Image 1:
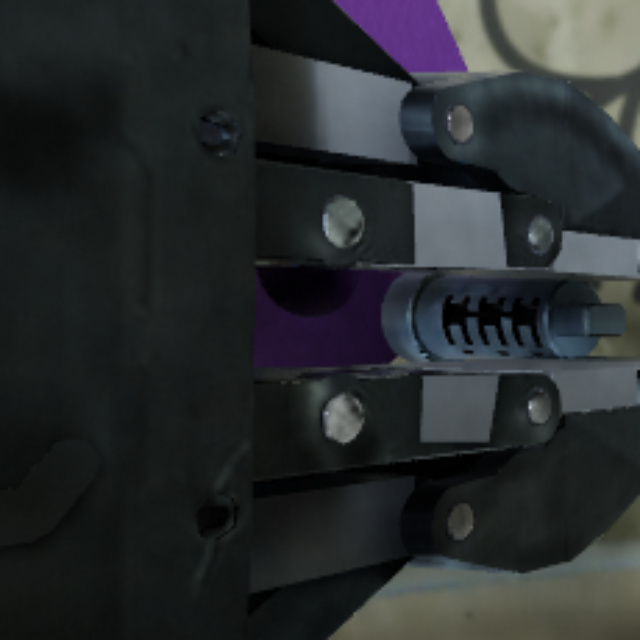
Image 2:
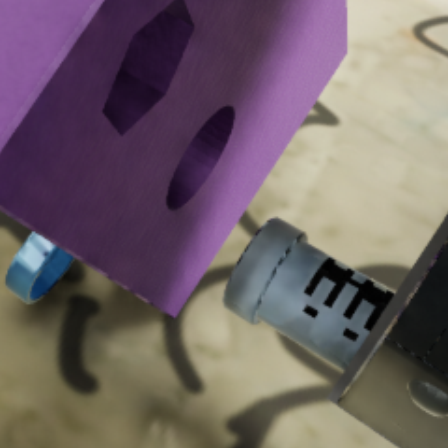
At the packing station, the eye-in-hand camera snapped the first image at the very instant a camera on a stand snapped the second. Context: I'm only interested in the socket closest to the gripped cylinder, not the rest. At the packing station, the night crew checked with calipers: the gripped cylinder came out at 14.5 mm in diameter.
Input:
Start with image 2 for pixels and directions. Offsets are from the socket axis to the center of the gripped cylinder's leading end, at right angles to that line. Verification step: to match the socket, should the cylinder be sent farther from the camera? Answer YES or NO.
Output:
YES
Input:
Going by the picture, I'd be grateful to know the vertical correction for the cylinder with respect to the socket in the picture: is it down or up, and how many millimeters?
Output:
Up, 8.9 mm
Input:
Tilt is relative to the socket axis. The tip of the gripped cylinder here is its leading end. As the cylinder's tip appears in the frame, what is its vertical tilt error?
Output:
Tip tilted down
